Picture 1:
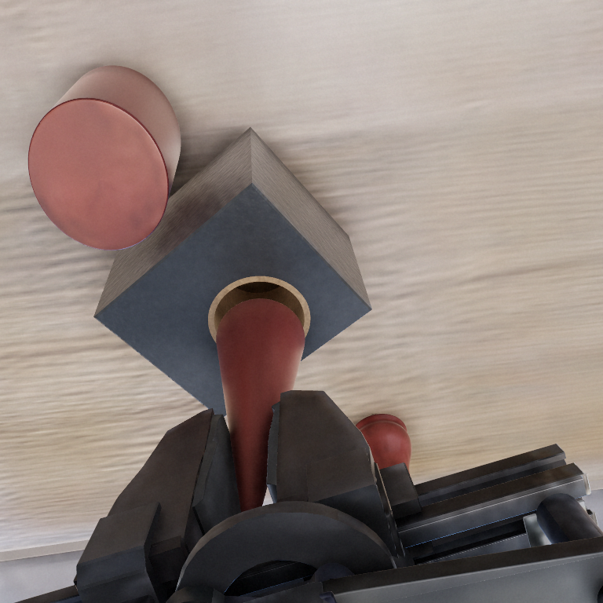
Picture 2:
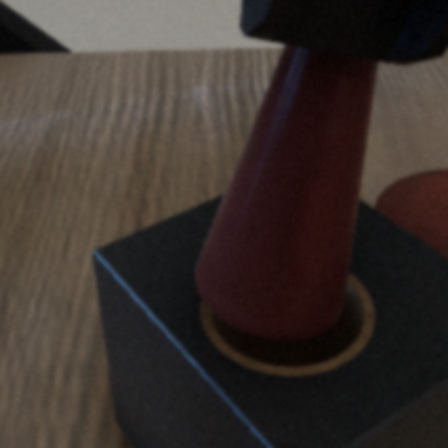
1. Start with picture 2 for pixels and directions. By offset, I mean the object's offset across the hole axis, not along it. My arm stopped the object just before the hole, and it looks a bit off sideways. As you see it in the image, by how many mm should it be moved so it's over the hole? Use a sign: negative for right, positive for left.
-3 mm
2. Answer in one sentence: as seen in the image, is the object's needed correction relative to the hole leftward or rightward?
Its needed correction is rightward.
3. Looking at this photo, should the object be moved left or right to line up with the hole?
It should be moved right.
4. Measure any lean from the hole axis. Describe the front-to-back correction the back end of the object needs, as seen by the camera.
Leaning toward the camera
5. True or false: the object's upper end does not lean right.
false
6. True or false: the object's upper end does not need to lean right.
true
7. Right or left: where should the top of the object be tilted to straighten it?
left
